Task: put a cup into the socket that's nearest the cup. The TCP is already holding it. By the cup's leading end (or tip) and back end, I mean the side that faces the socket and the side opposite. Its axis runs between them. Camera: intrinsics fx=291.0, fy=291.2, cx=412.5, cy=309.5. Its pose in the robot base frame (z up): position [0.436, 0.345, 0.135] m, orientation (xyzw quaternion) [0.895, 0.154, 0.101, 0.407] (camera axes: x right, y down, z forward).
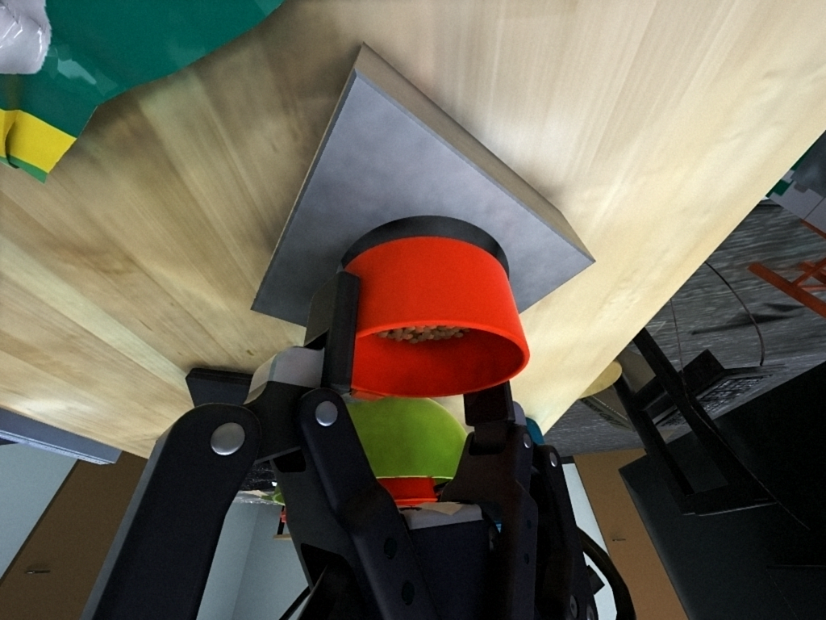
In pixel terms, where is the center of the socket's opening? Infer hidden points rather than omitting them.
[422, 291]
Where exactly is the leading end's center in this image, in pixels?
[422, 296]
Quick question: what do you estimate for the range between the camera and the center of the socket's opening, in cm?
13.5 cm
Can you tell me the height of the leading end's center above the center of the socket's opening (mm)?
8
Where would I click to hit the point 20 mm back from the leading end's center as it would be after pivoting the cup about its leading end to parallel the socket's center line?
[426, 334]
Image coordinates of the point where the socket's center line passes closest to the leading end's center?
[424, 303]
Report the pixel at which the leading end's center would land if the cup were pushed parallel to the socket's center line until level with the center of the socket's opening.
[420, 284]
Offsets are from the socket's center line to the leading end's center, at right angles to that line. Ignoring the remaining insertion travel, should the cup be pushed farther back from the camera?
Yes.
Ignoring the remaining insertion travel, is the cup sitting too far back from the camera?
No.
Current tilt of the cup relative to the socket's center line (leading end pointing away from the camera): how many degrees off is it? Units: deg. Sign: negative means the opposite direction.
-8
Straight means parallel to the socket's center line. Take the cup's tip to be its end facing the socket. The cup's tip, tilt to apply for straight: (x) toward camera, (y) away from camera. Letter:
y
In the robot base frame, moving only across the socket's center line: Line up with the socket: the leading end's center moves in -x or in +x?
+x
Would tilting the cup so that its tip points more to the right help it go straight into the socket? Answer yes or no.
no
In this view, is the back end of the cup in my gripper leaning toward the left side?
Yes
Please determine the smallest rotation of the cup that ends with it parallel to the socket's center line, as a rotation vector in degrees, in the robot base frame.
[-9, -1, 0]
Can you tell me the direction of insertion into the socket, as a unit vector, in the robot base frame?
[0.00, 0.00, -1.00]
